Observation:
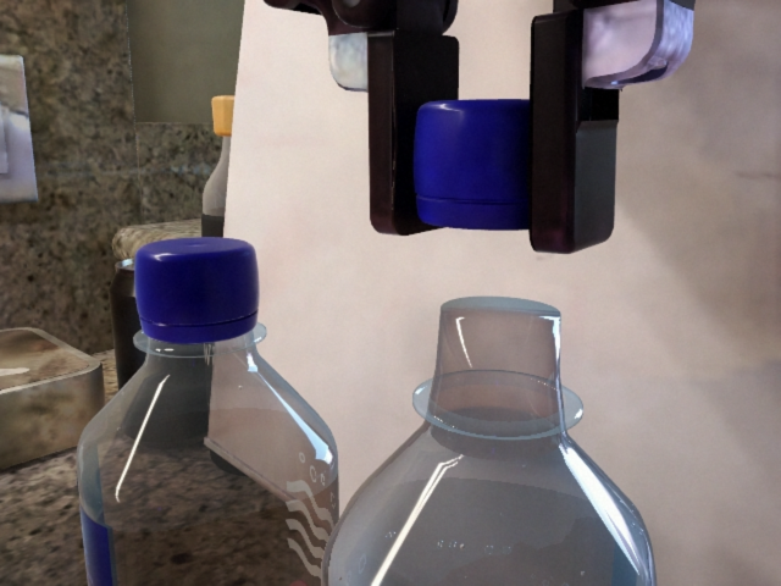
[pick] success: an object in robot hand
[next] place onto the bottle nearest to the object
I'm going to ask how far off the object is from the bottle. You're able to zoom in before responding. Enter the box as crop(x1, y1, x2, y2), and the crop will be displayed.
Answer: crop(310, 30, 650, 370)
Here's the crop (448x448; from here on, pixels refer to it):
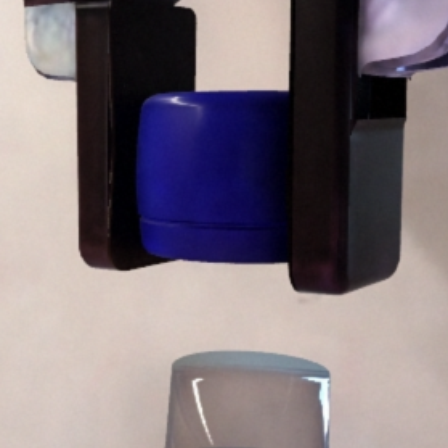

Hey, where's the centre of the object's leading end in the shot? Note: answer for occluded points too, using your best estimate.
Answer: (241, 250)

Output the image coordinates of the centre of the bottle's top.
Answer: (250, 368)

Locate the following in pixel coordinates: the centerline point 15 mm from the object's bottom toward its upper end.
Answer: (244, 144)

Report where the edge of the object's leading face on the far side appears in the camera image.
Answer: (242, 239)

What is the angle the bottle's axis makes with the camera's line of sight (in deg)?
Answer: 76

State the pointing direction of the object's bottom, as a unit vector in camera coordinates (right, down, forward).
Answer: [0.00, 0.97, 0.23]

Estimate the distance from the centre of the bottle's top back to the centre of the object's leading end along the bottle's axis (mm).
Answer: 16.7

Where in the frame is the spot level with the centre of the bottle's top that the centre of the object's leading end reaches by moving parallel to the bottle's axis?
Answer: (236, 363)

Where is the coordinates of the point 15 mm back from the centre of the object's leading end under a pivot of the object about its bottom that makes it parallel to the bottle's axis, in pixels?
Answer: (245, 144)

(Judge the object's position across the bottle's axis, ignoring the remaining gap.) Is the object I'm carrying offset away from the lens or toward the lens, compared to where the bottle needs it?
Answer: It's offset away from the lens.

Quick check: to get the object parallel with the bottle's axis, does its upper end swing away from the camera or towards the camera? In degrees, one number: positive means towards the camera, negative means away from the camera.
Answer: 0

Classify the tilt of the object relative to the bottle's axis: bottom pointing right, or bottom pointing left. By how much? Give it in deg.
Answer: 0°
